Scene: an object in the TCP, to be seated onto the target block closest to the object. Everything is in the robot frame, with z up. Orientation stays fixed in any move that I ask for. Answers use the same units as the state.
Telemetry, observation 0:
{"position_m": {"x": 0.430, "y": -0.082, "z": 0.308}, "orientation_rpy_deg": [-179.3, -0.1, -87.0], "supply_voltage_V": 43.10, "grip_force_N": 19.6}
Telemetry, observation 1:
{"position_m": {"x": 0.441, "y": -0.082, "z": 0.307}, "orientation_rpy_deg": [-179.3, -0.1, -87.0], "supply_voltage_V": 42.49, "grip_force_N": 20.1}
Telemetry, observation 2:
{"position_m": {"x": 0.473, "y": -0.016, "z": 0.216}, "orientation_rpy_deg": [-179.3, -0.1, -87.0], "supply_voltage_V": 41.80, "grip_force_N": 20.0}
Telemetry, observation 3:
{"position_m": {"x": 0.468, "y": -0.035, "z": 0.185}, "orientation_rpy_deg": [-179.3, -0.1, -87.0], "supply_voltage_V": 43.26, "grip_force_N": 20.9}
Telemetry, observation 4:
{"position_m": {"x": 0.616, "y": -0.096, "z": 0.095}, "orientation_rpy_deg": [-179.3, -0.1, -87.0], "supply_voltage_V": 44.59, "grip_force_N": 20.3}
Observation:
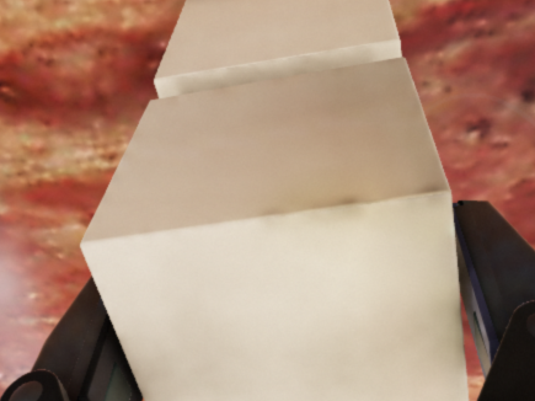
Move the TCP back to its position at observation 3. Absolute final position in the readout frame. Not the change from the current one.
{"x": 0.468, "y": -0.035, "z": 0.185}
